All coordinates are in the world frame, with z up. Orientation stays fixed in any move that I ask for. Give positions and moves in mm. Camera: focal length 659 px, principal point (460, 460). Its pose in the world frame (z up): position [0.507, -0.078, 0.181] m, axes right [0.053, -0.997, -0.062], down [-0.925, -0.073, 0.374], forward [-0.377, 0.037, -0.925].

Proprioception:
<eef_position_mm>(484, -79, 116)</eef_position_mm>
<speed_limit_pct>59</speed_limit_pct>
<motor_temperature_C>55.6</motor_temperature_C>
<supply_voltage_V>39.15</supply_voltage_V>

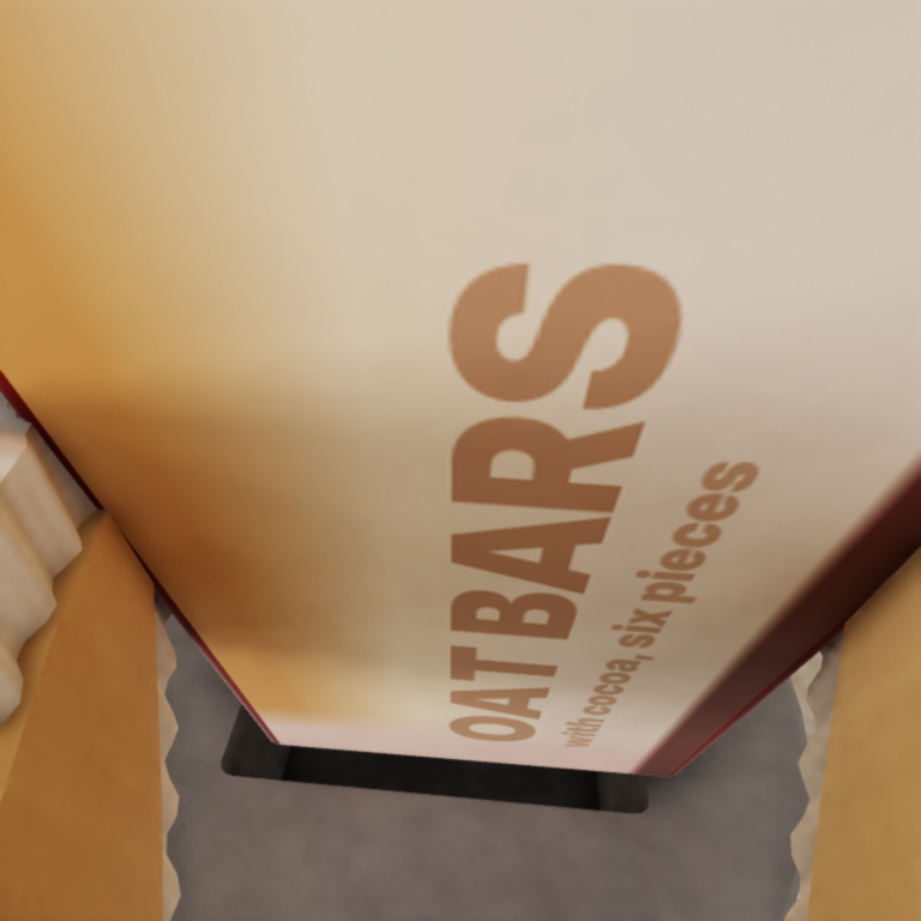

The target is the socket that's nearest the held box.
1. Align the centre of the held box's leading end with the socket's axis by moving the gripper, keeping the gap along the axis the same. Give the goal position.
(483, -74, 118)
